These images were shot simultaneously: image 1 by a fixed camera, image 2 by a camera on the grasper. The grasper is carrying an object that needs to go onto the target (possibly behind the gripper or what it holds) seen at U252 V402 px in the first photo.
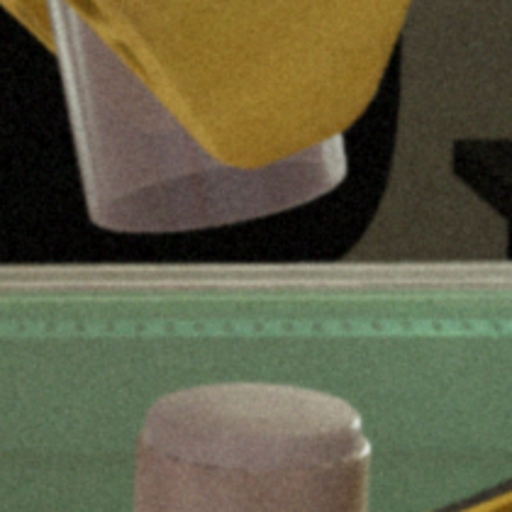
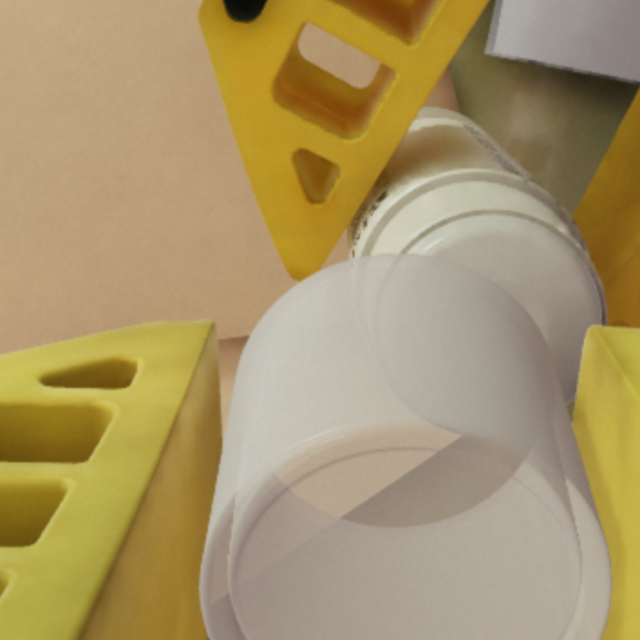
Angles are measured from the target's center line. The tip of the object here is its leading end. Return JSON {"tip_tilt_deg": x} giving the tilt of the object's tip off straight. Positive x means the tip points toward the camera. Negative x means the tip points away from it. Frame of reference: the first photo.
{"tip_tilt_deg": -3.7}
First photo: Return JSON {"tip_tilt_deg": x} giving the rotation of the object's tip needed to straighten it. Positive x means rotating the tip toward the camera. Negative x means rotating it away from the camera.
{"tip_tilt_deg": 3.7}
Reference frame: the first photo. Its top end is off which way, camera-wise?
Toward the camera.
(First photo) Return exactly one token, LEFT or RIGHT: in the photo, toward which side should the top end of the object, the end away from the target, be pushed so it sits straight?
RIGHT
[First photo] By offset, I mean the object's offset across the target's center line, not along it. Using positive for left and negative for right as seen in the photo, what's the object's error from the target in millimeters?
+3.8 mm
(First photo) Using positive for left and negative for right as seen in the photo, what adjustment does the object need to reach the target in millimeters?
-3.8 mm
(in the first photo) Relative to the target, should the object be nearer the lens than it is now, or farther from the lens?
Nearer
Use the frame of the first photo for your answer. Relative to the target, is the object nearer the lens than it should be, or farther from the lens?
Farther
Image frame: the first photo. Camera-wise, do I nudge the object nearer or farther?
nearer
